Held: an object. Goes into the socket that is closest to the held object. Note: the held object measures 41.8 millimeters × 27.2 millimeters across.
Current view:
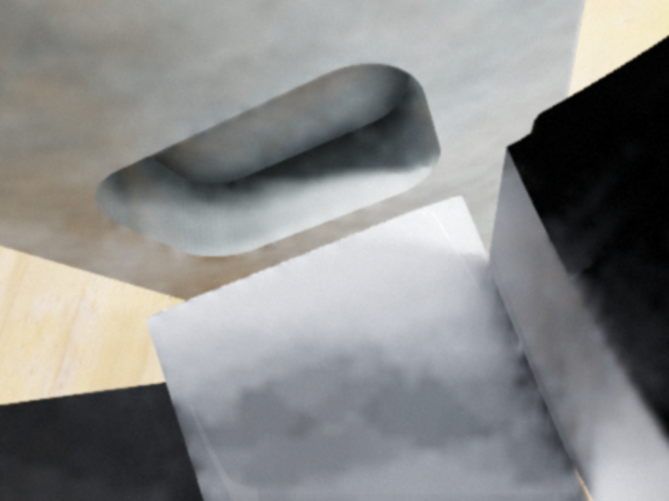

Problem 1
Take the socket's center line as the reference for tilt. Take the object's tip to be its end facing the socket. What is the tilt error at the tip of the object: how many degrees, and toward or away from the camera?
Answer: 20° toward the camera

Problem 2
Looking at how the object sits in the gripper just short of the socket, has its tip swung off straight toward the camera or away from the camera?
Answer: Its tip has swung 20° toward the camera.

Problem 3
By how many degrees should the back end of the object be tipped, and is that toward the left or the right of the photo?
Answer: 9°, toward the left.

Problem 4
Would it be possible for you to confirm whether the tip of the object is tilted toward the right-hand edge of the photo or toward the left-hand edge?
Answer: It is tilted toward the left-hand edge.

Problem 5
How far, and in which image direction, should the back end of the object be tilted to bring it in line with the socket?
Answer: 9° to the left

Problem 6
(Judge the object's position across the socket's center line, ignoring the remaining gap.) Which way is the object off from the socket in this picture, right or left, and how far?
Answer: Right, 2 mm

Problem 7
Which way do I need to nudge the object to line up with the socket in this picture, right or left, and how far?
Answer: Left, 2 mm

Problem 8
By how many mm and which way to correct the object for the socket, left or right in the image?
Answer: 2 mm left
